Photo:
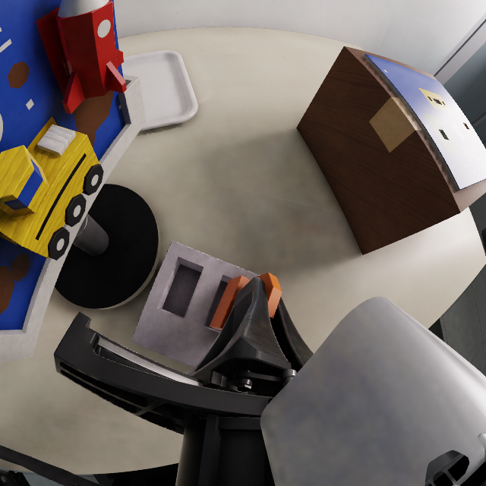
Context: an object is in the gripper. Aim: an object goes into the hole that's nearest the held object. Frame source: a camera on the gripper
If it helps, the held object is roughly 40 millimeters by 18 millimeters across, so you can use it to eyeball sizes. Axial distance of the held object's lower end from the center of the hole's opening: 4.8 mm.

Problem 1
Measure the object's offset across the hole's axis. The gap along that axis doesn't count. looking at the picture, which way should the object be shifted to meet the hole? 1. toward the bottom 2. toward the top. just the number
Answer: 2
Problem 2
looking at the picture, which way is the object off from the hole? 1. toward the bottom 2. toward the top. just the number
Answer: 1
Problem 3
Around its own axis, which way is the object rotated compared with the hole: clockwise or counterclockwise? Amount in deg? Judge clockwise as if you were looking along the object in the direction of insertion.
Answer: clockwise, 5 deg
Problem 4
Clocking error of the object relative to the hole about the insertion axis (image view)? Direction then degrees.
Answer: CW 5 deg
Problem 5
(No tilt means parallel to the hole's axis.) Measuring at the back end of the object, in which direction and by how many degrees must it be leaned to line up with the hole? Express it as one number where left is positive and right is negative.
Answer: +16°
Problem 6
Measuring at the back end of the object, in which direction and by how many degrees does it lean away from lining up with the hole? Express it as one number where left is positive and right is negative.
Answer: -16°
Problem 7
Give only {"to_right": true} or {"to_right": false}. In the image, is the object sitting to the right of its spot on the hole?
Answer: {"to_right": true}
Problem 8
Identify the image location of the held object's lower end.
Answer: (229, 307)
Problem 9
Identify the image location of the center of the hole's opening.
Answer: (226, 305)
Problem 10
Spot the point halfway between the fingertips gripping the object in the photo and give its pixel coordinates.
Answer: (257, 291)
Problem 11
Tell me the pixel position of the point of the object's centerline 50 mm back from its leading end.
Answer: (264, 303)
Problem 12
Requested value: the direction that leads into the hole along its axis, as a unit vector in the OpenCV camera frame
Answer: [-0.20, 0.28, 0.94]
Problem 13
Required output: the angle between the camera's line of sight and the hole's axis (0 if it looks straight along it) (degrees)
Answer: 8 deg
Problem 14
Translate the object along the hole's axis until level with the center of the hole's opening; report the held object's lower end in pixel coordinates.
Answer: (228, 307)
